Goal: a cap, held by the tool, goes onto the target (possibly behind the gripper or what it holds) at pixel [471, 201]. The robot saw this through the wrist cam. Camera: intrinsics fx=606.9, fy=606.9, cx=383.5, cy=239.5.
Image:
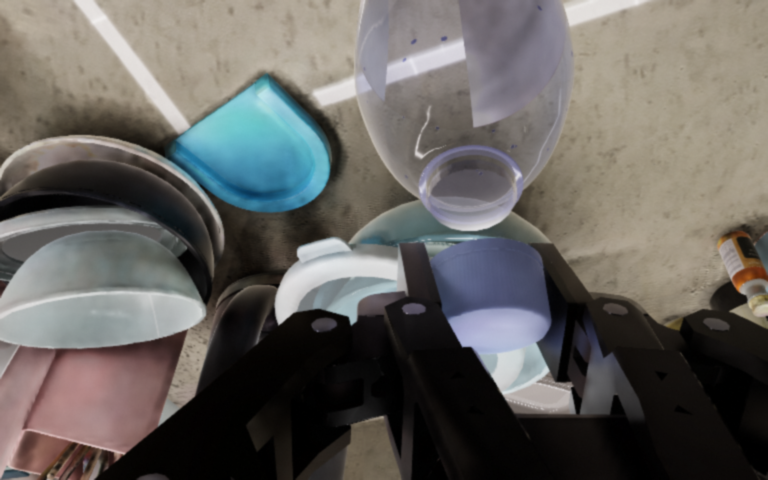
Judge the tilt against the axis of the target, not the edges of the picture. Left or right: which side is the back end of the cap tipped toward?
Right
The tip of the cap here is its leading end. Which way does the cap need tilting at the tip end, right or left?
Right
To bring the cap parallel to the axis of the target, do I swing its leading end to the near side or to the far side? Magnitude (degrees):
far side, 11°
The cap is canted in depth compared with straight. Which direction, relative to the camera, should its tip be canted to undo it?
Away from the camera
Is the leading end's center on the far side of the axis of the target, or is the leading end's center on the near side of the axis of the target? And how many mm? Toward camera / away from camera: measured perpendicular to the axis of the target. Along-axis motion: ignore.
far side, 0.7 mm
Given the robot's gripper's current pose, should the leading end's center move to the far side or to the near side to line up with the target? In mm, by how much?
near side, 0.7 mm
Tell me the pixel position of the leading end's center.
(483, 268)
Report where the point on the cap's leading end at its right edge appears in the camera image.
(542, 262)
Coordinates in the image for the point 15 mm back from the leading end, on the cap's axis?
(489, 320)
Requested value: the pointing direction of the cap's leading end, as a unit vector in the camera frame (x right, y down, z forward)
[-0.02, -0.85, 0.53]
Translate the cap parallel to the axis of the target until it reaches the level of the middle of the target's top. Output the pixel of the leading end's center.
(477, 202)
